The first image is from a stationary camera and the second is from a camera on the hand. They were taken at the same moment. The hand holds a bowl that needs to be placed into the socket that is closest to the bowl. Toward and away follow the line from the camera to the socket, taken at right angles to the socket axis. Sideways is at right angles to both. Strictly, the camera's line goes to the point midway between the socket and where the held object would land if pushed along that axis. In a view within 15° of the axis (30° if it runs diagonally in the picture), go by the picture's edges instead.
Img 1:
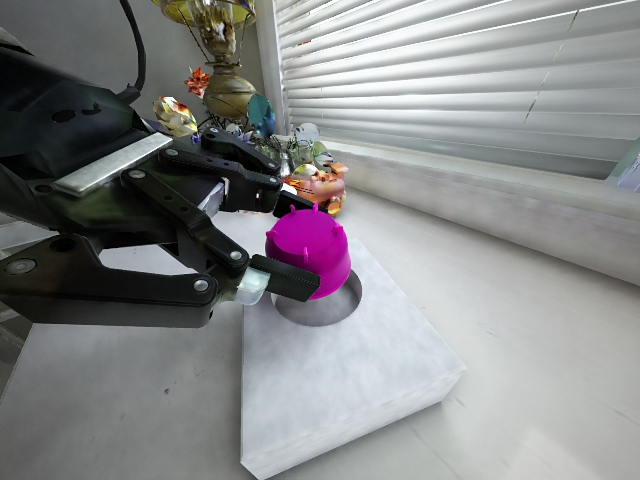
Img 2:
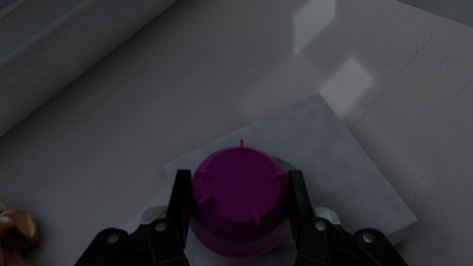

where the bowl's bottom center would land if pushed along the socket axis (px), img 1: (309, 275)
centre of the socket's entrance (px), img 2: (258, 201)
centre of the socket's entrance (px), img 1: (316, 285)
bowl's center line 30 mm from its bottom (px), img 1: (305, 231)
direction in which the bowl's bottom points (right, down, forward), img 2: [-0.03, 0.54, 0.84]
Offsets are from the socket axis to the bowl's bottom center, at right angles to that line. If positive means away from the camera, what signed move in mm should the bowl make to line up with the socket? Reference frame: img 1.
-11 mm
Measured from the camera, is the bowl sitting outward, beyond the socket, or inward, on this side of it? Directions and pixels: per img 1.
Outward
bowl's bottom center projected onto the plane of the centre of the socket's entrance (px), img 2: (243, 212)
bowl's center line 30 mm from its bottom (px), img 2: (240, 183)
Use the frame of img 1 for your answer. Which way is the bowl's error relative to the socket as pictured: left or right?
Left
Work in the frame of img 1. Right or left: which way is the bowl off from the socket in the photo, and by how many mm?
Left, 5 mm
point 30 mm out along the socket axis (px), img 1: (315, 252)
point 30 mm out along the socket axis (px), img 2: (250, 181)
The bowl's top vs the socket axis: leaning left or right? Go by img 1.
left
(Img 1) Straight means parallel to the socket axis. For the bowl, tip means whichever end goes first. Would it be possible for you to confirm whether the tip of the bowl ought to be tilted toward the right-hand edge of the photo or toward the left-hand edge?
It ought to be tilted toward the left-hand edge.
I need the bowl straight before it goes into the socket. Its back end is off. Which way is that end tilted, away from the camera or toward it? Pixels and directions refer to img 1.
Toward the camera.
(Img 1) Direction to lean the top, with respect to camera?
Away from the camera.
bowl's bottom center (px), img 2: (238, 205)
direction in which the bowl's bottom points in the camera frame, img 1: [0.03, 0.69, 0.72]
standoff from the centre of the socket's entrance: 14 mm
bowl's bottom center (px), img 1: (308, 261)
